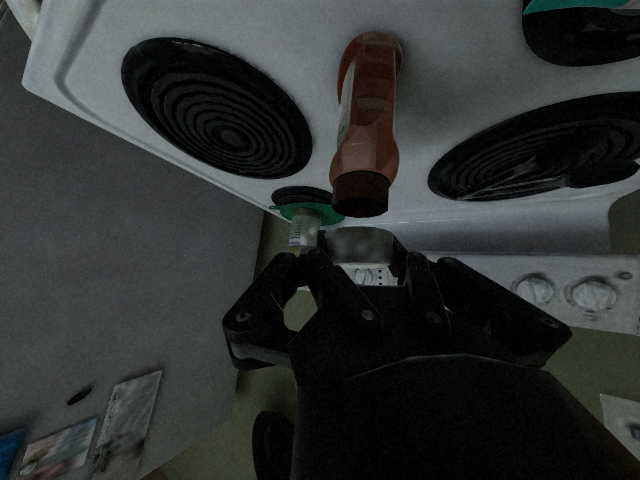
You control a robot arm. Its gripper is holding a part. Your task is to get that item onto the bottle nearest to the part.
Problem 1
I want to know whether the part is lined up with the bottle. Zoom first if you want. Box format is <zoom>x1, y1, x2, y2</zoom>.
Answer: <zoom>290, 170, 420, 300</zoom>
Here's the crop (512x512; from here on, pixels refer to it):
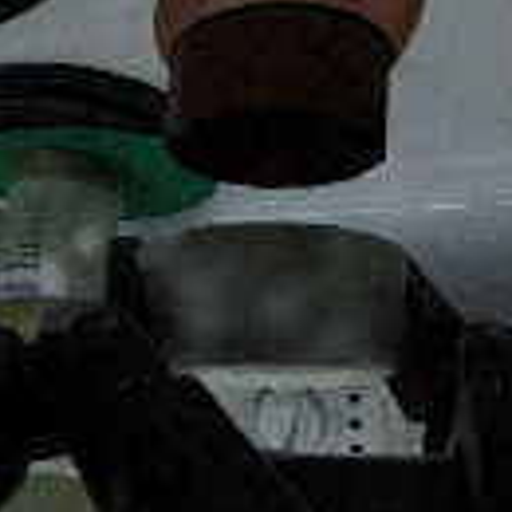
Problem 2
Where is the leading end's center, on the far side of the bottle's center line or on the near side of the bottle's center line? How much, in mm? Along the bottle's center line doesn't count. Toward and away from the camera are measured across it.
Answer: Hard to tell from this view: probably between 8.0 mm to the near side and 2.0 mm to the far side. A closer look or another angle would help.
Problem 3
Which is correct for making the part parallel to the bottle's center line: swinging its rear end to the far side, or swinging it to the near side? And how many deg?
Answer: far side, 1°
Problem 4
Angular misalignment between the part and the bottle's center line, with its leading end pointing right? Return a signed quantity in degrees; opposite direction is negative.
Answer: -3
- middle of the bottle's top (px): (273, 153)
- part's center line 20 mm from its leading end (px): (265, 357)
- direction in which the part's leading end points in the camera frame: [0.05, -0.97, 0.23]
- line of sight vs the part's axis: 75°
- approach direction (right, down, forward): [0.10, -0.97, 0.21]
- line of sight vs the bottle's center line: 68°
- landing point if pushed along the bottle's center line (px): (272, 148)
